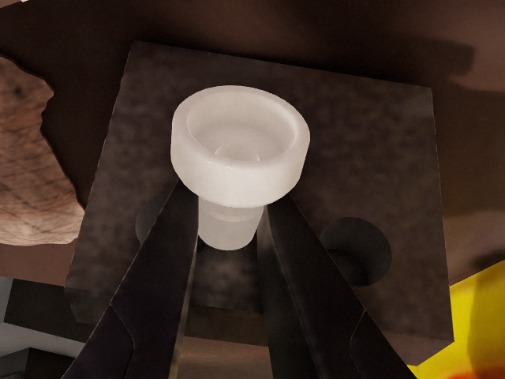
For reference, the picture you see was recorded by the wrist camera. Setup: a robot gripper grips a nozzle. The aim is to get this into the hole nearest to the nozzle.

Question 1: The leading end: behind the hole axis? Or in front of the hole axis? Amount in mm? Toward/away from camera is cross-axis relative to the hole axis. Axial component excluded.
in front, 1.4 mm
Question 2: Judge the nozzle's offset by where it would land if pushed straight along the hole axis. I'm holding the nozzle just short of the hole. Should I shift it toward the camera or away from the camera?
I should shift it away from the camera.
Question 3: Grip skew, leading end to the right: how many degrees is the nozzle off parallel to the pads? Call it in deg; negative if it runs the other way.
-1
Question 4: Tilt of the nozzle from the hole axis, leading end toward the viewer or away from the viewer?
toward
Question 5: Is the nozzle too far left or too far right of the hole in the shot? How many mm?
Right, 10.8 mm
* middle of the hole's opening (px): (174, 225)
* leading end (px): (225, 230)
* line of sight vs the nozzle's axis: 42°
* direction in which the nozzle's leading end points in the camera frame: [-0.14, 0.72, 0.68]
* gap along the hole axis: 2.8 mm
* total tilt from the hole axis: 16°
